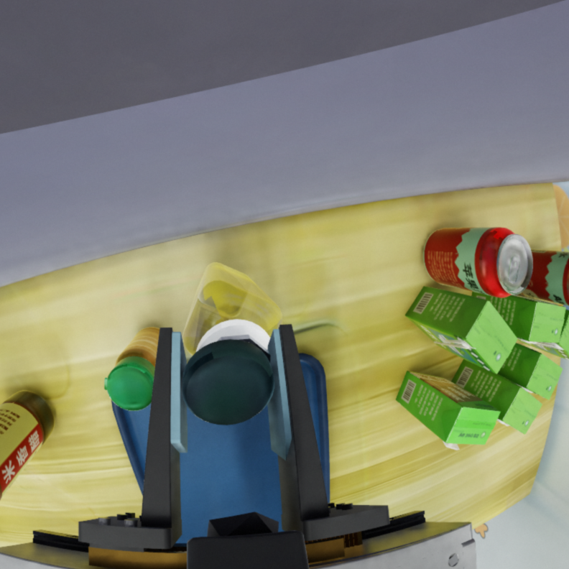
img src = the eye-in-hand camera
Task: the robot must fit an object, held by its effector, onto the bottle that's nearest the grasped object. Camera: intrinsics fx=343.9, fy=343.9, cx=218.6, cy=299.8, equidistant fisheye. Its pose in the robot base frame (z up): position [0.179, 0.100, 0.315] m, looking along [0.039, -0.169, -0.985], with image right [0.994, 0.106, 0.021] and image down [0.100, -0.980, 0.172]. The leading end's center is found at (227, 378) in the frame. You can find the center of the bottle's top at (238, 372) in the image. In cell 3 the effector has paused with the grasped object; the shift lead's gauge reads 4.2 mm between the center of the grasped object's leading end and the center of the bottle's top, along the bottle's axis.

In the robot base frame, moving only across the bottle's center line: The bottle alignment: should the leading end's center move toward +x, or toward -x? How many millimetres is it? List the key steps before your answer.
Move to the right ≈ 4.2 mm, along [0.97, 0.26, 0.00]
Move away from the viewer ≈ -0.2 mm, along [0.26, -0.97, 0.00]
x: 4.2 × 0.97 + -0.2 × 0.26 = 4.0 mm
Answer: 4.0 mm +x

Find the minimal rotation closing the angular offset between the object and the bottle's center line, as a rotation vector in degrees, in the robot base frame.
[-9, -2, 0]

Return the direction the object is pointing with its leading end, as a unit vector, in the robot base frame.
[-0.03, 0.15, -0.99]

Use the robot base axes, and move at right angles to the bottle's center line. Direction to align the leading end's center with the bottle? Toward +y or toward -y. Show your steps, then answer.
Move to the right ≈ 4.2 mm, along [0.97, 0.26, 0.00]
Move away from the viewer ≈ -0.2 mm, along [0.26, -0.97, 0.00]
y: 4.2 × 0.26 + -0.2 × -0.97 = 1.3 mm
Answer: +y

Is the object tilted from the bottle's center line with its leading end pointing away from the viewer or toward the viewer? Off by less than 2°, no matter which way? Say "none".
toward

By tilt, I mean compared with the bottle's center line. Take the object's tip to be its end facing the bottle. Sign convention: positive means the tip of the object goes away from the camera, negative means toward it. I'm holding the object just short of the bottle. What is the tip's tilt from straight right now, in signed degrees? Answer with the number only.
-9

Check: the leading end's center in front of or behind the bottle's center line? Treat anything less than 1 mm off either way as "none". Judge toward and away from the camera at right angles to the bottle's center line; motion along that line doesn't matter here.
none

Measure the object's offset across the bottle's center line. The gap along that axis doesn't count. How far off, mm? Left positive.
4.2 mm

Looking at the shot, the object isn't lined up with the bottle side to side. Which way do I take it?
Right

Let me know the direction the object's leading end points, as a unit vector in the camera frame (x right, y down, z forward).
[-0.04, -0.32, 0.95]

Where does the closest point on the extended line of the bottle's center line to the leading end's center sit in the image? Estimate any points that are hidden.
(238, 376)

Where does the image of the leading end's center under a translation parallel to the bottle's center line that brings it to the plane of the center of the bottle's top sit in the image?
(226, 374)

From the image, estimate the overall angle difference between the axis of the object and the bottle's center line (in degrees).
9
